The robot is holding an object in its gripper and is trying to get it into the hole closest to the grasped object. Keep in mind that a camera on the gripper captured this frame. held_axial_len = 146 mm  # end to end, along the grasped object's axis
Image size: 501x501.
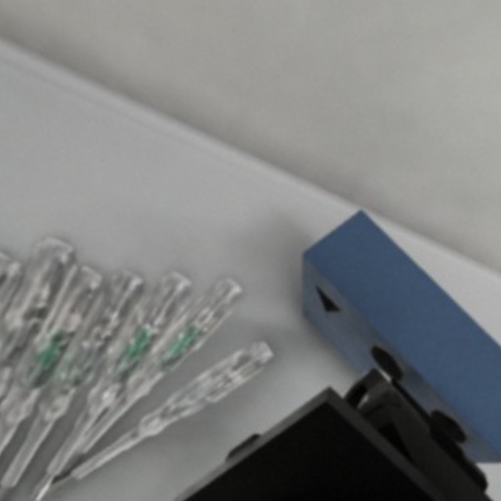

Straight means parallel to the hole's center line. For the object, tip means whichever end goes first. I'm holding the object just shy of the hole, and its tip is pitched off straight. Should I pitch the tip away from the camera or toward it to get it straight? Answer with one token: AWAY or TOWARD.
AWAY

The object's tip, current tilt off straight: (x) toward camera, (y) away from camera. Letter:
x

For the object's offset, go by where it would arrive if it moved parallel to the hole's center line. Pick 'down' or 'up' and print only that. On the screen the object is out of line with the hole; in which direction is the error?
down
